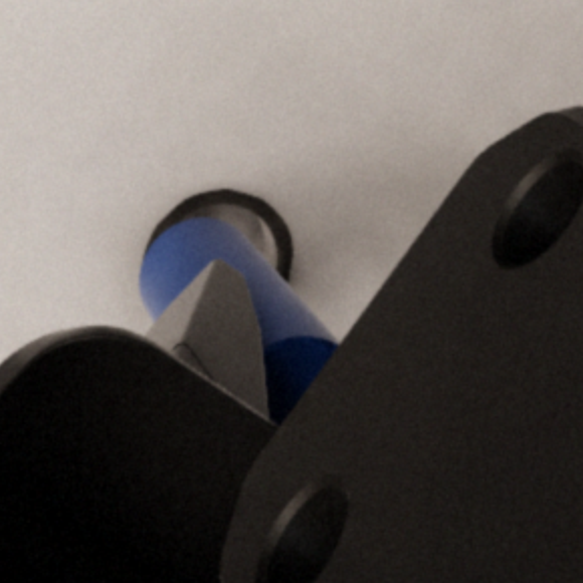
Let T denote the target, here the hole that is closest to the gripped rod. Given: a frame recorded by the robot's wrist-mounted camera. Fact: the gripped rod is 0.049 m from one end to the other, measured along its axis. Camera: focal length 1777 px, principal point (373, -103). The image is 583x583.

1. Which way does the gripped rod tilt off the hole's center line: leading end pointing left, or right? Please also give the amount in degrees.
0°
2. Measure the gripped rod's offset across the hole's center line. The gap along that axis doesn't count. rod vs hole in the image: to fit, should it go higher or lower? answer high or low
low
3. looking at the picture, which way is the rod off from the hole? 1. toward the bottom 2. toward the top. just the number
2
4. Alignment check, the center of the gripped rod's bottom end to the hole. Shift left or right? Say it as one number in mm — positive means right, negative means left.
4.2
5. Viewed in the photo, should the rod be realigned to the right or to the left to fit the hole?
Right
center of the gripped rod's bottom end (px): (198, 276)
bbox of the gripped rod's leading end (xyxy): [138, 216, 257, 335]
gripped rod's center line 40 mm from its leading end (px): (276, 381)
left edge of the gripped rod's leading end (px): (138, 282)
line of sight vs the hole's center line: 21°
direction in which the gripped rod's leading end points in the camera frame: [-0.31, -0.09, 0.95]
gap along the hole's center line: 6.7 mm
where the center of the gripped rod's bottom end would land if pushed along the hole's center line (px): (187, 261)
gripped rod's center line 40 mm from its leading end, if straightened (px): (276, 382)
